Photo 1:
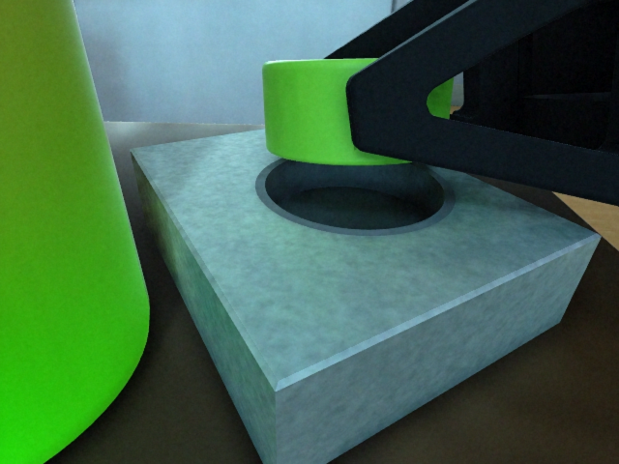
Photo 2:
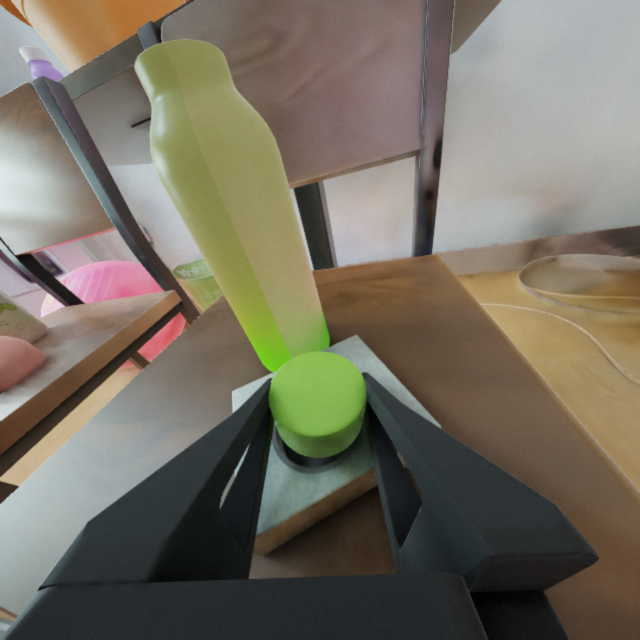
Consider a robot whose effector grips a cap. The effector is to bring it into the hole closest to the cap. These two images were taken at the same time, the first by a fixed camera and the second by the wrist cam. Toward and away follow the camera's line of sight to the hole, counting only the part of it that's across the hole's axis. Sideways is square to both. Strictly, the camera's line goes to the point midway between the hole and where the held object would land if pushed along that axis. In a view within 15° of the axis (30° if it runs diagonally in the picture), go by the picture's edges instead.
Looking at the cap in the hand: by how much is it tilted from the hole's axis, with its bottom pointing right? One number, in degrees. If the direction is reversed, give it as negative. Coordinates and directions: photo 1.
4
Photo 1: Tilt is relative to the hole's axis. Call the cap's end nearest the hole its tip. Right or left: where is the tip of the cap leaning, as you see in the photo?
right
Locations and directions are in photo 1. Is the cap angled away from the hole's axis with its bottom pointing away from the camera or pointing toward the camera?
toward
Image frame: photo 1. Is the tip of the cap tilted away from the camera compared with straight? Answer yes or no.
no
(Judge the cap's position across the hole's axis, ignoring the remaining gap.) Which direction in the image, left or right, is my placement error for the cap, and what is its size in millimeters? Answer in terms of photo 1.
Left, 1 mm
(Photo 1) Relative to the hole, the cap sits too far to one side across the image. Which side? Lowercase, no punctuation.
left
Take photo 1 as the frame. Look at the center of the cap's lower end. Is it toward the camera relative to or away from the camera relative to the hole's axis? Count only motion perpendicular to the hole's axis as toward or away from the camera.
away
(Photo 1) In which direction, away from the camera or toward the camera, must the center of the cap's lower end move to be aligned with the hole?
toward
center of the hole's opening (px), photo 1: (353, 183)
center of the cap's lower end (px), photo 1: (353, 146)
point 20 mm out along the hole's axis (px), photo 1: (360, 111)
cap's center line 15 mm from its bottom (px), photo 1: (355, 89)
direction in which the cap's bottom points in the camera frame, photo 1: [0.01, 0.93, 0.38]
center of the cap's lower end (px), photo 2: (319, 409)
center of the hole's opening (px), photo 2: (315, 417)
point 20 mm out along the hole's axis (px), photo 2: (307, 399)
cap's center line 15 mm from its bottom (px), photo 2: (317, 393)
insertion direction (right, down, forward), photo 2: [0.21, 0.78, 0.59]
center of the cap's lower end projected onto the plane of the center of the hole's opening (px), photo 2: (322, 417)
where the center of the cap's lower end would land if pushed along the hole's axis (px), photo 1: (351, 177)
